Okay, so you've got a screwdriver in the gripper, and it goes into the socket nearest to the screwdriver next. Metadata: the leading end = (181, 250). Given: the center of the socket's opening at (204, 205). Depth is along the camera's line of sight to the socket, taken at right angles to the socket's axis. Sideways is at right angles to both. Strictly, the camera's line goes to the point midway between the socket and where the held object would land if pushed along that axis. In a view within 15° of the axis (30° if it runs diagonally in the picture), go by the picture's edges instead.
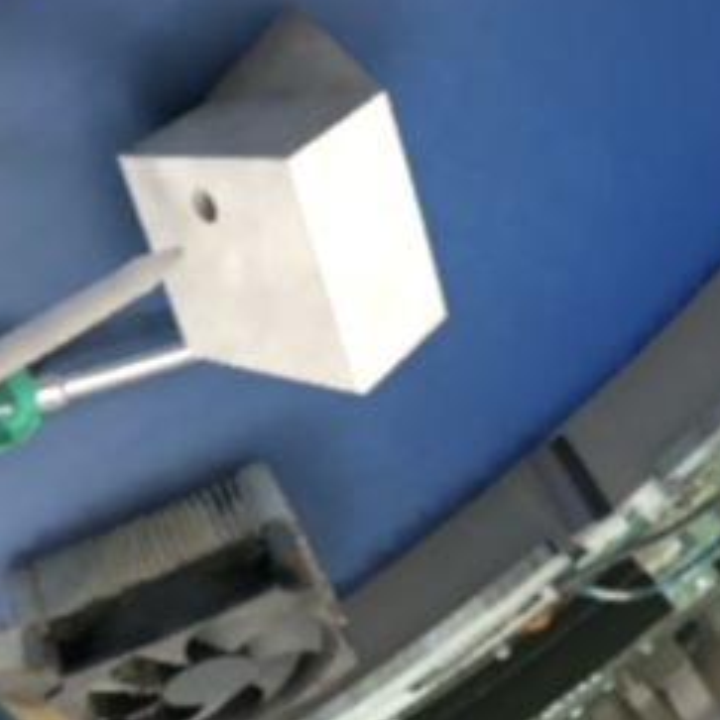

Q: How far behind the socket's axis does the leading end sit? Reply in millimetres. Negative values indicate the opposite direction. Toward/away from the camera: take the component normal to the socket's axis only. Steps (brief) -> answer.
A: Leading end at (181, 250), socket at (204, 205)
Gap along the axis ≈ 3.1 mm
Pushed straight in, it lands at (193, 242)
Its miss has a component of 29.3 px away from the viewer
Scale that way ≈ 2.97 px/mm
Offset = 29.3 / 2.97 = 9.9 mm
Answer: 9.9
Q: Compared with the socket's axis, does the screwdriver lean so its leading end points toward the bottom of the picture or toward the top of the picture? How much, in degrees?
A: 2° down
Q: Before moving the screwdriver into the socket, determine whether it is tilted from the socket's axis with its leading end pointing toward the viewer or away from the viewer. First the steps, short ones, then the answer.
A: Leading end at (181, 250)
30 mm back along its center line: (66, 320)
If it were straight, that would be at (60, 328)
The difference has a component of 8.4 px toward the viewer
At about 2.4 px/mm, that's 8.4 / 2.4 = 3.5 mm
Its back end leans asin(3.5 / 30) = 7° that way, so its leading end points away from the viewer
Answer: Away
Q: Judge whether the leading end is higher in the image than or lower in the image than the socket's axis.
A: Lower
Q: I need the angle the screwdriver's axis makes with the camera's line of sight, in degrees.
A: 51
